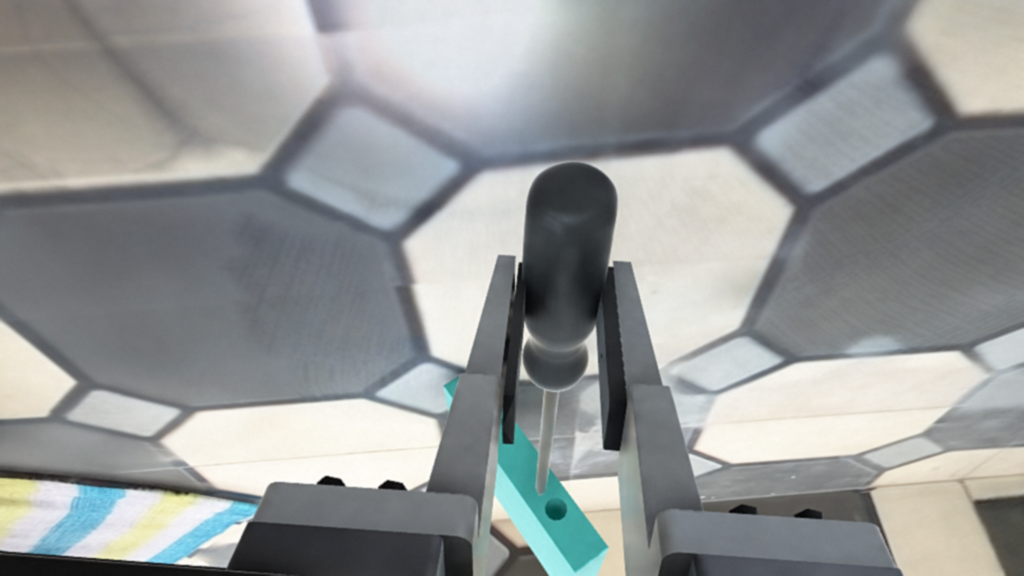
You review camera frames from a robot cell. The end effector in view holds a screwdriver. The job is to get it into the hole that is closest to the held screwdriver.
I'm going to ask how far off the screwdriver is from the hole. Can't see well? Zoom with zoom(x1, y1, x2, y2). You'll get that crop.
zoom(470, 440, 570, 540)
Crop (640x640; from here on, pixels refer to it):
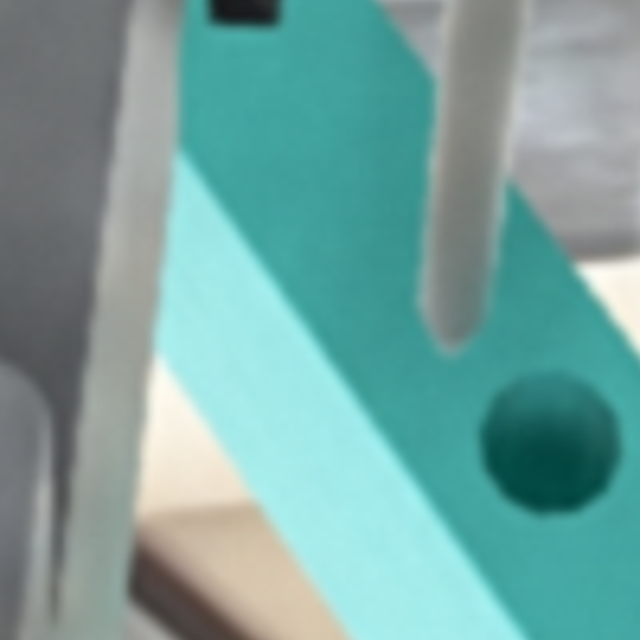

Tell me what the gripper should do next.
Move the screwdriver 7.0 mm right and 1.8 mm towards the camera. Then slide it straight in.

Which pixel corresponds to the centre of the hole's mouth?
[550, 442]

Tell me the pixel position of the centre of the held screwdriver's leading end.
[450, 346]

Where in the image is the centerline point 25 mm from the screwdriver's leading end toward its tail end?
[465, 206]

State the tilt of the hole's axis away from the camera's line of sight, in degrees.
17

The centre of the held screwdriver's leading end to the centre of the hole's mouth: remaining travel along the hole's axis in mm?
10.7 mm

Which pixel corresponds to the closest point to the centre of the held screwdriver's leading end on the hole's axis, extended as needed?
[558, 390]

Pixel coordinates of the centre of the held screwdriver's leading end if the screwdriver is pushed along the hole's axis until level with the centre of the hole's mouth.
[445, 399]

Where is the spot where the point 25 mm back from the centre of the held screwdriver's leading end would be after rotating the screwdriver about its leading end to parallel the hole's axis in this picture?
[461, 208]
